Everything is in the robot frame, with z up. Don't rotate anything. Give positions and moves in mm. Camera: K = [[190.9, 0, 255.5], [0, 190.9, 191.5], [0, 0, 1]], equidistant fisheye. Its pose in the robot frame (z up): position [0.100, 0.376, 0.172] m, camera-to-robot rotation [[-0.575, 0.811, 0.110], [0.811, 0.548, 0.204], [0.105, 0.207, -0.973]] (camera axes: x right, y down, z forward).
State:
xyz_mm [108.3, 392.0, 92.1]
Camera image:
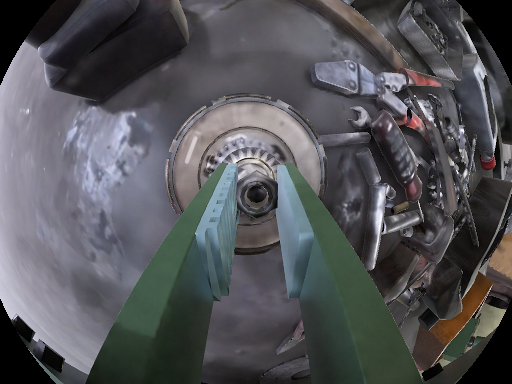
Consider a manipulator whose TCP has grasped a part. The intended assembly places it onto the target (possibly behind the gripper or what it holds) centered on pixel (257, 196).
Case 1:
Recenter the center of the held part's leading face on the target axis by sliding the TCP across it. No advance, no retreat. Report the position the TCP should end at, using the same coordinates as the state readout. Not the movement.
[109.7, 393.5, 92.1]
